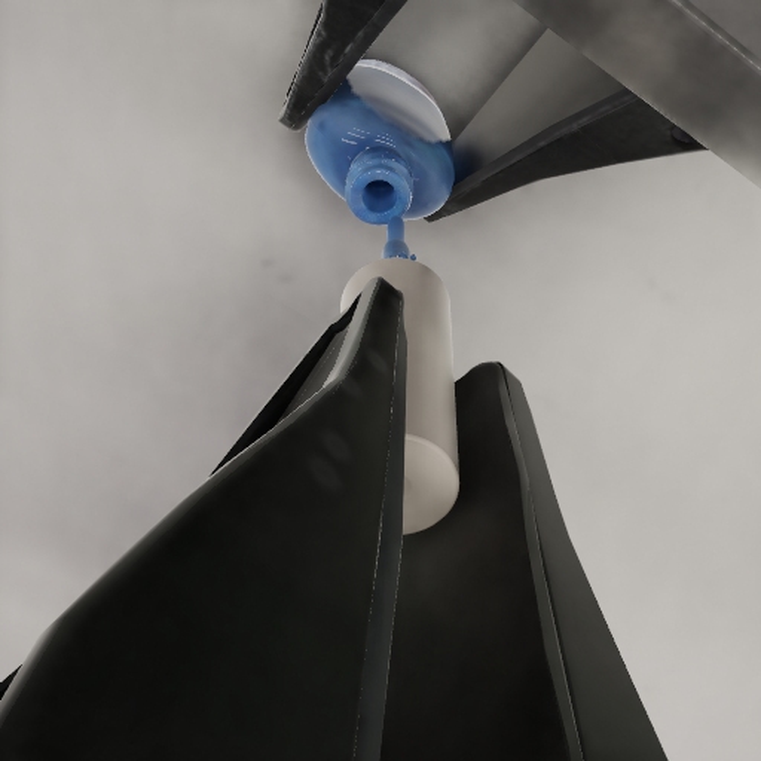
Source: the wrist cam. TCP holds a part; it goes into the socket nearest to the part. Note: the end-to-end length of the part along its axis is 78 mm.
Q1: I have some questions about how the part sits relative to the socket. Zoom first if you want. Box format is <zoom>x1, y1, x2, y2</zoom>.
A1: <zoom>300, 150, 450, 300</zoom>
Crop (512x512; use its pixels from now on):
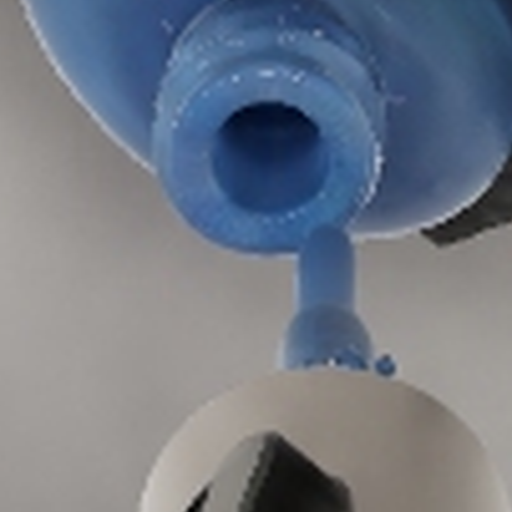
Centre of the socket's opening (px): (269, 160)
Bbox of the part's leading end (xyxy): [301, 211, 353, 258]
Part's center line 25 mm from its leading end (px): (326, 441)
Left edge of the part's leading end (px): (301, 234)
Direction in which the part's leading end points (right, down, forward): [0.02, -0.54, 0.84]
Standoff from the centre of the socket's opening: 1.7 mm
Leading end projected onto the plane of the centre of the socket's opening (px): (327, 222)
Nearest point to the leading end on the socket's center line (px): (268, 172)

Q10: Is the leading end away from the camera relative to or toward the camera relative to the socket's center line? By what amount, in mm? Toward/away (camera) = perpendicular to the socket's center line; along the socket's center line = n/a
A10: Away, 3.5 mm

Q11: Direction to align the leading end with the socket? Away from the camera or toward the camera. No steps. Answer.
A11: Toward
